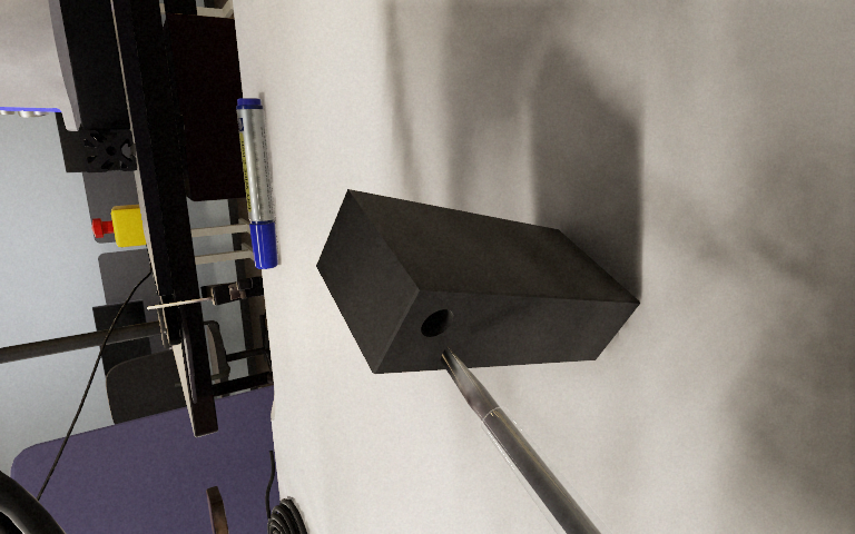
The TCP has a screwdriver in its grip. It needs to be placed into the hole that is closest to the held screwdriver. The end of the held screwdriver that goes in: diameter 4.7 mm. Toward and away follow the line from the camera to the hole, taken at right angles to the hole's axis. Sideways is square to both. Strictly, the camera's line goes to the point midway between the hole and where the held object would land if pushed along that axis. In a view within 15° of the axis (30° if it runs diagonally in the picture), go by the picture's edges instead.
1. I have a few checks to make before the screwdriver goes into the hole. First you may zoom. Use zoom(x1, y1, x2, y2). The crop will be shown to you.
zoom(340, 274, 600, 534)
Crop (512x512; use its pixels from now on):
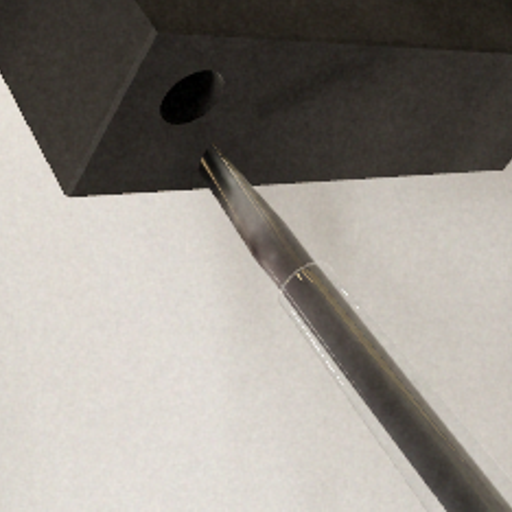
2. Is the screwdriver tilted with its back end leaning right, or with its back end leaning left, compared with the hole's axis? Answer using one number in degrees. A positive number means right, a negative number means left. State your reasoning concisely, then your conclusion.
Leading end at [205, 157]
20 mm back along its center line: [353, 347]
If it were straight, that would be at [340, 357]
The difference has a component of 16.1 px right
At about 14.13 px/mm, that's 16.1 / 14.13 = 1.1 mm
Its back end leans asin(1.1 / 20) = 3° that way, so its leading end points left
Answer: +3
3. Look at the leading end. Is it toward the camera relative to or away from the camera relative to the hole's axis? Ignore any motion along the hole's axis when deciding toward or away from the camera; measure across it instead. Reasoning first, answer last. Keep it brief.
Leading end at [205, 157], hole at [192, 98]
Gap along the axis ≈ 2.3 mm
Pushed straight in, it lands at [192, 138]
Its miss has a component of 33.0 px away from the camera
Scale that way ≈ 6.76 px/mm
Offset = 33.0 / 6.76 = 4.9 mm
Answer: Away
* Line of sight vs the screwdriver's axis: 58°
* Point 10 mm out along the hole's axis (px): [255, 187]
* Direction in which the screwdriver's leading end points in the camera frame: [-0.50, -0.57, 0.65]
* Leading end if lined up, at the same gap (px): [205, 117]
